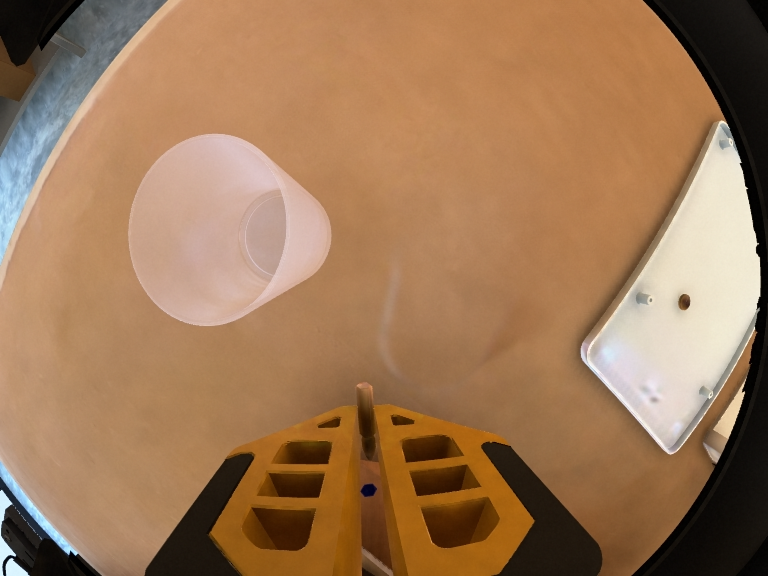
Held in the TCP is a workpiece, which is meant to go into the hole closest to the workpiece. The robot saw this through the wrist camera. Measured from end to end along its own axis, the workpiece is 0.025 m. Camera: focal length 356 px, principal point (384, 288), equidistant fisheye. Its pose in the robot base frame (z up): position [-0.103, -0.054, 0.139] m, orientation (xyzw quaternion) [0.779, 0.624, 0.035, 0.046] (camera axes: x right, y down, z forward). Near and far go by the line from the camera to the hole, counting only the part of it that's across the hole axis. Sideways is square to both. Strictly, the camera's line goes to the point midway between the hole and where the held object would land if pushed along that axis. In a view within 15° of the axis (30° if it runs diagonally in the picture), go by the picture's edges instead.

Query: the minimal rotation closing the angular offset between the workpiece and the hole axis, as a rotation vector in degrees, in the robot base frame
[4, 14, 9]
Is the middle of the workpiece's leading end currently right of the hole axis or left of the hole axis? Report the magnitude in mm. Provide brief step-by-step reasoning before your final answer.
Leading end at (370, 458), hole at (368, 490)
Gap along the axis ≈ 20.7 mm
Pushed straight in, it lands at (384, 490)
Its miss has a component of 14.0 px right
Scale that way ≈ 2.97 px/mm
Offset = 14.0 / 2.97 = 4.7 mm
Answer: Right, 4.7 mm
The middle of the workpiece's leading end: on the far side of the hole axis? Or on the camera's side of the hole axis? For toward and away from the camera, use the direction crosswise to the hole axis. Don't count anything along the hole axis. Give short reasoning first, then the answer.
Leading end at (370, 458), hole at (368, 490)
Gap along the axis ≈ 20.7 mm
Pushed straight in, it lands at (384, 490)
Its miss has a component of 7.0 px towards the camera
Scale that way ≈ 2.45 px/mm
Offset = 7.0 / 2.45 = 2.9 mm
Answer: Camera's side
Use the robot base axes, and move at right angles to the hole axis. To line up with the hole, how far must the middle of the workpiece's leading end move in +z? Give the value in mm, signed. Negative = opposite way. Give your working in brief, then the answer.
Move right ≈ -4.7 mm, along [-0.11, 0.95, -0.28]
Move away from the camera ≈ 2.9 mm, along [-0.35, -0.30, -0.89]
z: -4.7 × -0.28 + 2.9 × -0.89 = -1.3 mm
Answer: -1.3
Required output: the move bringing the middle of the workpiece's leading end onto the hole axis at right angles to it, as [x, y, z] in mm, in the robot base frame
[-0.5, -5.4, -1.2]
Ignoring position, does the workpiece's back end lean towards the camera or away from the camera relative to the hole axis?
Away
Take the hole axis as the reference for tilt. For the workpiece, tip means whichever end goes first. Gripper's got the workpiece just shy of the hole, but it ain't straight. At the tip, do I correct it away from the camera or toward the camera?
Away
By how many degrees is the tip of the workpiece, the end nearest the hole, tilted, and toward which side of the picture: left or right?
13° to the left
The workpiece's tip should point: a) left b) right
b
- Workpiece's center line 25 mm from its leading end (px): (363, 385)
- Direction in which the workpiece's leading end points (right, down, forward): [0.05, 0.97, 0.24]
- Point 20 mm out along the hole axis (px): (352, 458)
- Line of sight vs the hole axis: 32 deg
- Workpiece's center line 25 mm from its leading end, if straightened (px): (346, 402)
